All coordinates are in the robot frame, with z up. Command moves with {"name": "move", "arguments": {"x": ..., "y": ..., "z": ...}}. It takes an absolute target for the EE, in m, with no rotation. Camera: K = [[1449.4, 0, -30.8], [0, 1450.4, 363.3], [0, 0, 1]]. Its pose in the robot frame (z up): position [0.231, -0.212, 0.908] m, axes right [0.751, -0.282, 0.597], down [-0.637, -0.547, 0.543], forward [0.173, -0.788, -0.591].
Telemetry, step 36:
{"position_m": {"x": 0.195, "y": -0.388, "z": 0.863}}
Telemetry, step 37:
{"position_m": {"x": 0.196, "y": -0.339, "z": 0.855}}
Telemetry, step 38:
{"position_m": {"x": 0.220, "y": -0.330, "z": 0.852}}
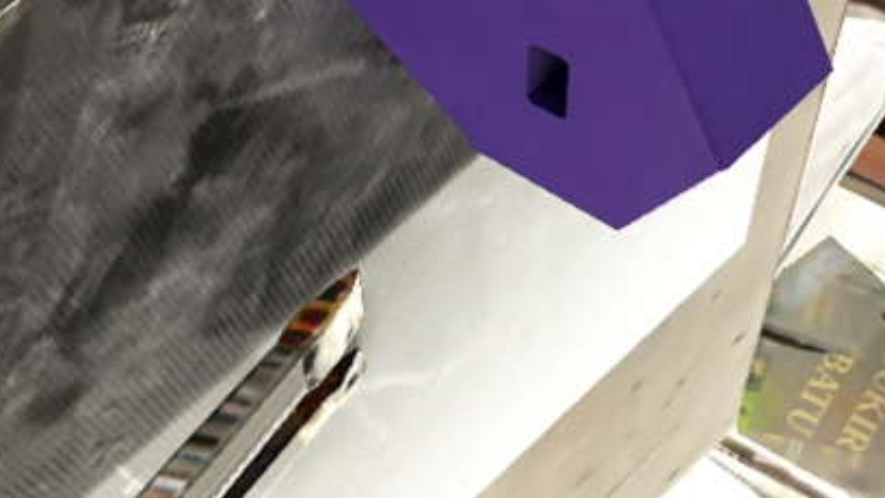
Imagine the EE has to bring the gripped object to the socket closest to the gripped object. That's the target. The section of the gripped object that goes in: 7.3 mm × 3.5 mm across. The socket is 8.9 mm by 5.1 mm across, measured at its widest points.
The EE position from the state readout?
{"x": 0.220, "y": -0.330, "z": 0.852}

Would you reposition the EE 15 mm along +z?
{"name": "move", "arguments": {"x": 0.220, "y": -0.330, "z": 0.867}}

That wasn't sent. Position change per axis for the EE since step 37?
{"x": 0.024, "y": 0.009, "z": -0.003}

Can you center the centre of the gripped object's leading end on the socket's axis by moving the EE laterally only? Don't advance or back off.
{"name": "move", "arguments": {"x": 0.220, "y": -0.331, "z": 0.848}}
